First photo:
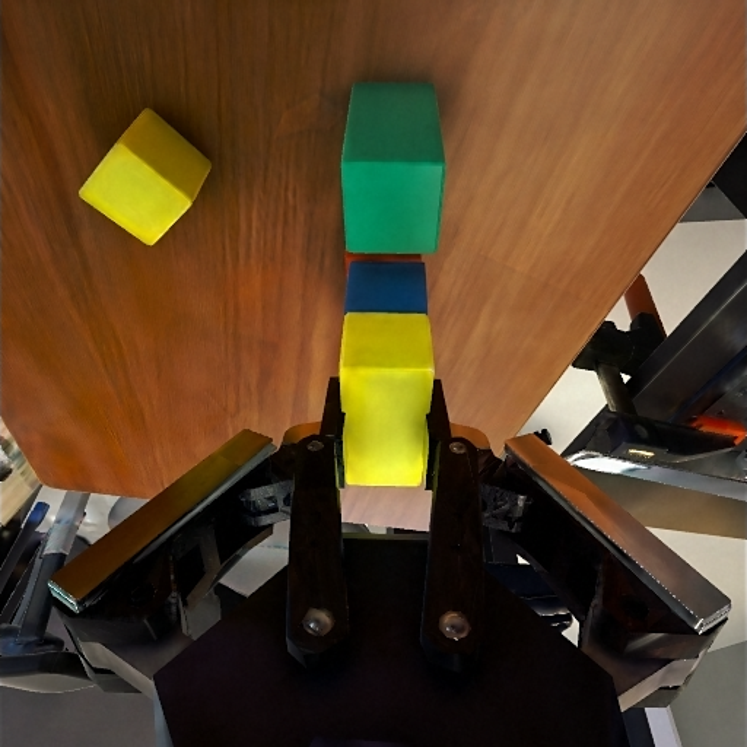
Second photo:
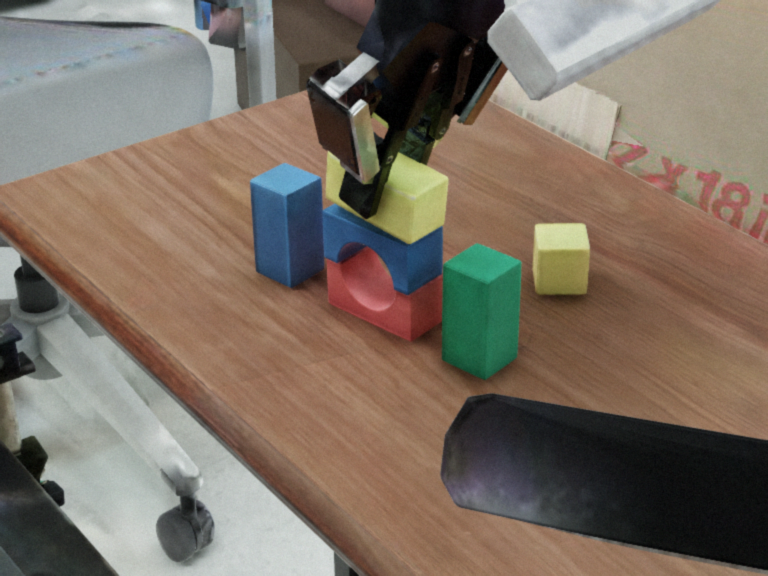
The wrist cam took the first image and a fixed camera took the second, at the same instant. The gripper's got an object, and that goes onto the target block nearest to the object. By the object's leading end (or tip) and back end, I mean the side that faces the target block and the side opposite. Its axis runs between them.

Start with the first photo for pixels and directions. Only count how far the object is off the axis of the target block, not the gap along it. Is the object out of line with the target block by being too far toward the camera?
Yes

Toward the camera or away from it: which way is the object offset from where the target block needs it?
Toward

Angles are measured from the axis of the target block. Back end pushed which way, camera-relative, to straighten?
Away from the camera.

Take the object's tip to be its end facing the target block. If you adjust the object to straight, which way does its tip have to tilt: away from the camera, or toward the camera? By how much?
Toward the camera, 6 degrees
